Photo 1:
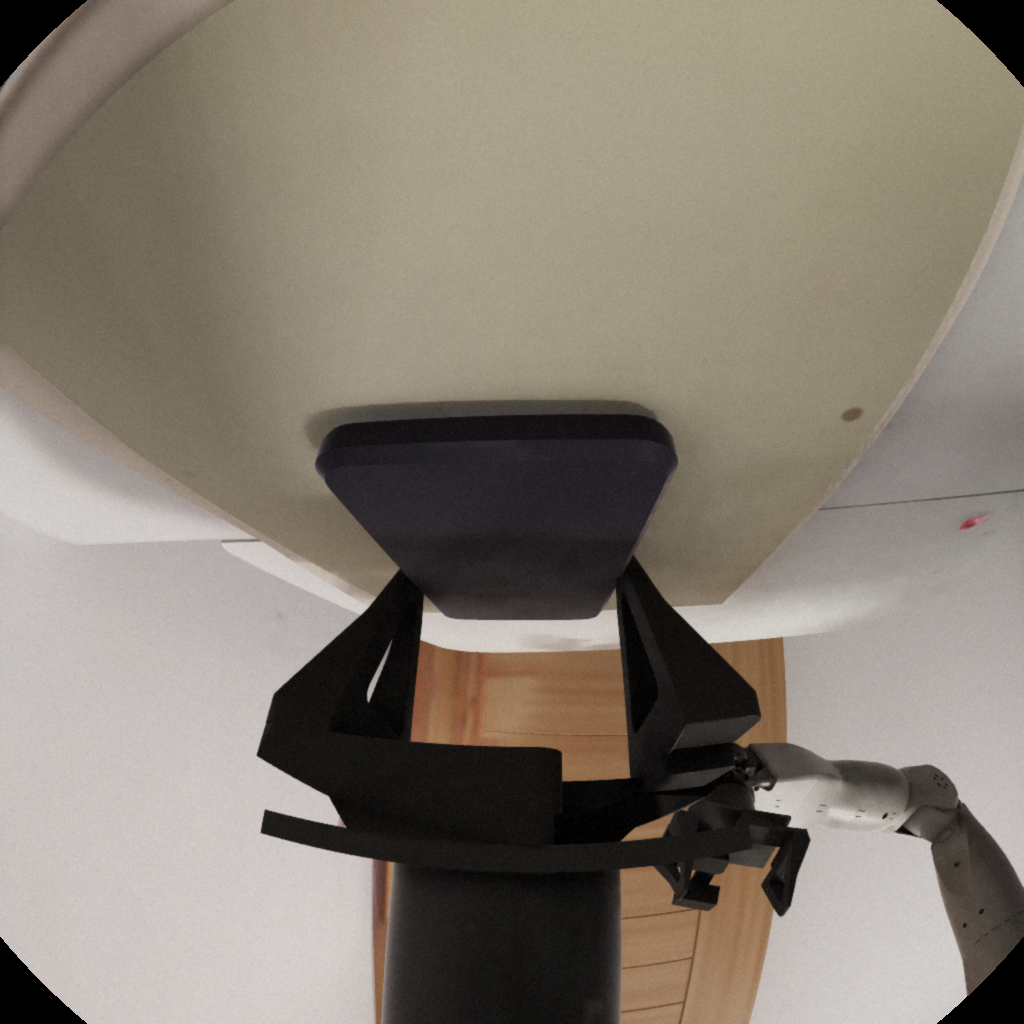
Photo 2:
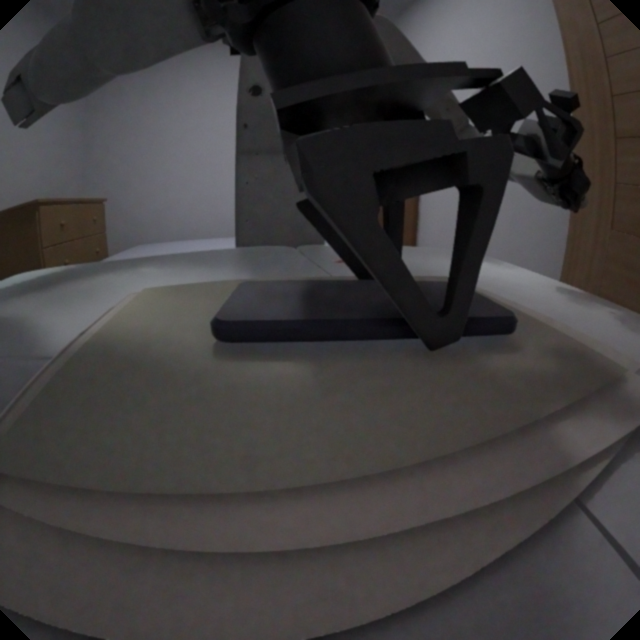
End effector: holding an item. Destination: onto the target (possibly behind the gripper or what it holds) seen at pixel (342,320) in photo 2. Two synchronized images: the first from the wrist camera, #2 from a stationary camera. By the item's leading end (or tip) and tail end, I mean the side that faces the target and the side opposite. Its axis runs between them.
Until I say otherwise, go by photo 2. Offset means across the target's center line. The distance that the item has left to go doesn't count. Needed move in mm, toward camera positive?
3.6 mm
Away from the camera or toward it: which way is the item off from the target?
away
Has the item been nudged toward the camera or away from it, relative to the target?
Away from it
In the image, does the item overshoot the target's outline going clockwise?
Yes.
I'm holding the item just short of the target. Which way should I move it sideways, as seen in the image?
Left.
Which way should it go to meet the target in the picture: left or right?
Left
